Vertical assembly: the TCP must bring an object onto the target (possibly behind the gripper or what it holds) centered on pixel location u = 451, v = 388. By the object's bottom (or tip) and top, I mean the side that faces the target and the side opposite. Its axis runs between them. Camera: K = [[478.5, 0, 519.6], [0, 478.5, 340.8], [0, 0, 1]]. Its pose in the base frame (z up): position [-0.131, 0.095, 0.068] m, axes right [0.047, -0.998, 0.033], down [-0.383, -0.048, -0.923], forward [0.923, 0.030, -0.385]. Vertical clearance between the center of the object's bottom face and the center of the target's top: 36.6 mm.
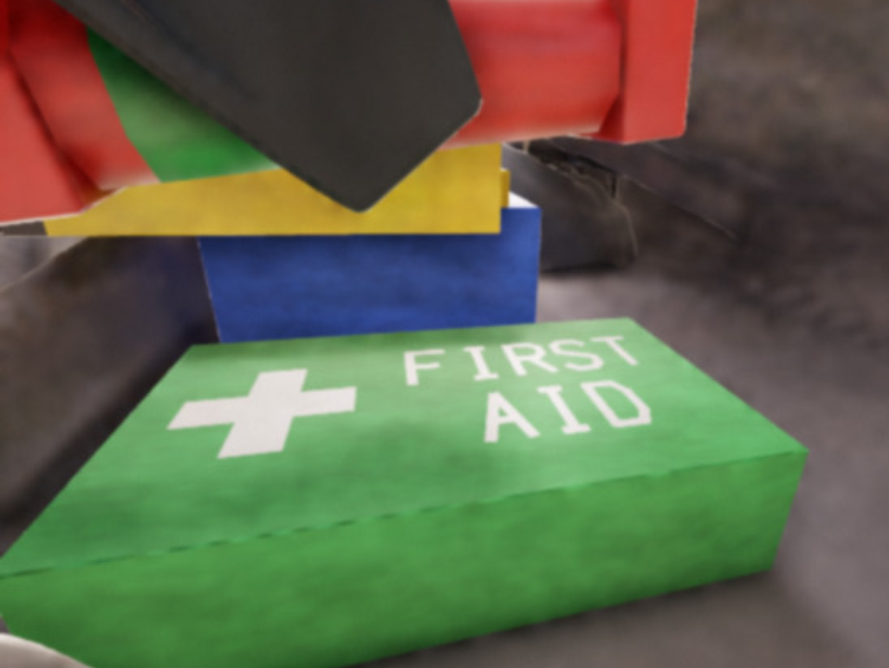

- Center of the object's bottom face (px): (386, 164)
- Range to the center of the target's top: 8.5 cm
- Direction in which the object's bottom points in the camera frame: [0.06, 0.87, 0.48]
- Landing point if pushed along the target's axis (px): (402, 387)

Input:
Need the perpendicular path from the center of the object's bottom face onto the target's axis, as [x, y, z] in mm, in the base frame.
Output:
[0.5, -8.6, 0.0]

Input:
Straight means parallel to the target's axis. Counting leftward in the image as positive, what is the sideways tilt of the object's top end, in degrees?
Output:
6.6°

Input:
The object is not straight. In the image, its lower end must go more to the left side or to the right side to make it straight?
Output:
left

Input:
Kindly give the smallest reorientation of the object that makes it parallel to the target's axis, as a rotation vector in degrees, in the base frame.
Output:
[5, 6, 0]

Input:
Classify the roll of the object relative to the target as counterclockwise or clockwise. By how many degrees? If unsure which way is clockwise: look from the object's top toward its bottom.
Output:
Counterclockwise, 7.8°

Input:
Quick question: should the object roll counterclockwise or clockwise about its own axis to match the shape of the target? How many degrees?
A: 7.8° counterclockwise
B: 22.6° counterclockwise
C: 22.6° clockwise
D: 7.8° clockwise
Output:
D

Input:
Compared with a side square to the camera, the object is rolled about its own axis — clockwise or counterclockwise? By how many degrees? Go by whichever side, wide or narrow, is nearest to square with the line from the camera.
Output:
Counterclockwise, 7.6°

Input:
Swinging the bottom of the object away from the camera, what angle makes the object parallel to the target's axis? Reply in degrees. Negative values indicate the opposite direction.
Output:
-5.0

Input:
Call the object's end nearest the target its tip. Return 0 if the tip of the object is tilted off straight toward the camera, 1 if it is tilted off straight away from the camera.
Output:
1

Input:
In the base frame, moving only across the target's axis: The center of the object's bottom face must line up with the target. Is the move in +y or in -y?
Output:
-y
